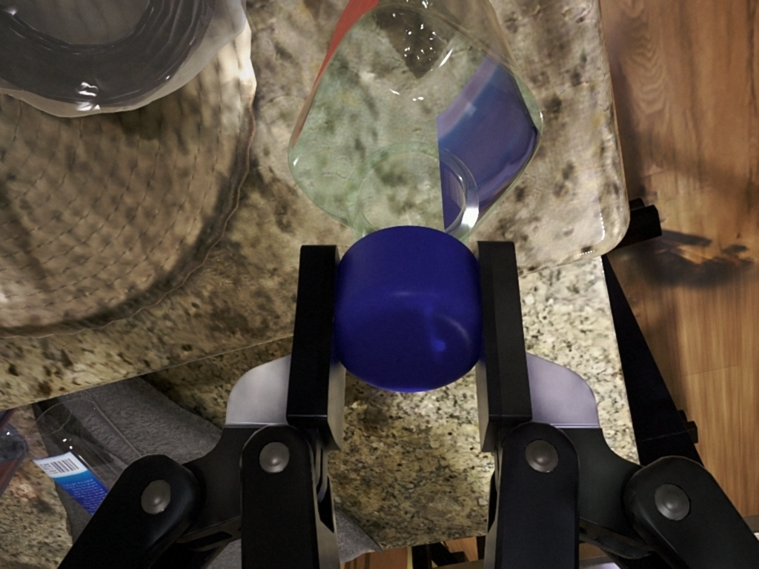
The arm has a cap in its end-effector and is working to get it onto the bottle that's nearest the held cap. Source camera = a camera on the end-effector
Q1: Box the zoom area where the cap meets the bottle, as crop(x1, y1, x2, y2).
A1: crop(280, 120, 590, 430)
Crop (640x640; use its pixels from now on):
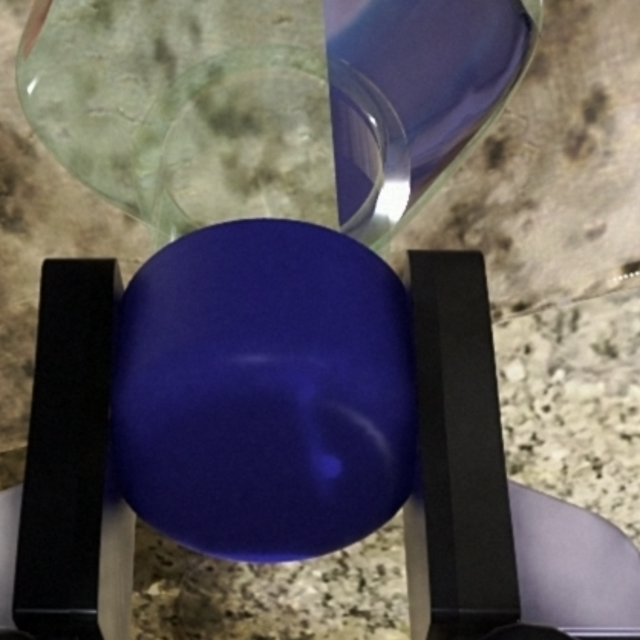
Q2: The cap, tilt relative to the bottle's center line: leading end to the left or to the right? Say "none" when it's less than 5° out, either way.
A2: none
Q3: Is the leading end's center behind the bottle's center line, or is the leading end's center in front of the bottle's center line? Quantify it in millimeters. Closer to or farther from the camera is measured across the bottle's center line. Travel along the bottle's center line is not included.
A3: behind, 7 mm
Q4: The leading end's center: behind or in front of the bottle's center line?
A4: behind
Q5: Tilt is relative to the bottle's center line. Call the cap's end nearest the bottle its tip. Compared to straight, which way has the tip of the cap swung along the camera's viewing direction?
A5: Toward the camera
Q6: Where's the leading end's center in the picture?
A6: [265, 335]
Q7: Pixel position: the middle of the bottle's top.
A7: [269, 243]
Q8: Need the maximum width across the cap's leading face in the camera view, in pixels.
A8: 300 px
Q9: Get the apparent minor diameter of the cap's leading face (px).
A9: 220 px
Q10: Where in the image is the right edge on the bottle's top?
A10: [392, 244]
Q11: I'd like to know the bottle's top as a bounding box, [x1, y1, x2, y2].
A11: [149, 133, 391, 340]
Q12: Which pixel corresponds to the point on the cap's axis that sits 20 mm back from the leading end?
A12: [263, 481]
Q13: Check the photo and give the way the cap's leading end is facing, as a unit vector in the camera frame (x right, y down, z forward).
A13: [0.04, -0.68, 0.73]
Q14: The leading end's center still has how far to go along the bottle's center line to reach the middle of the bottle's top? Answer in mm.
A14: 6 mm
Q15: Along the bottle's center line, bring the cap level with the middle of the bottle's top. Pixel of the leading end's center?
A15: [265, 300]
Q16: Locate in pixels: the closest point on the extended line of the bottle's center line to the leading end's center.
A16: [268, 277]
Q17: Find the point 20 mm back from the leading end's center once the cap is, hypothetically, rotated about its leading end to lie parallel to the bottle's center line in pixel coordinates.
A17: [263, 465]
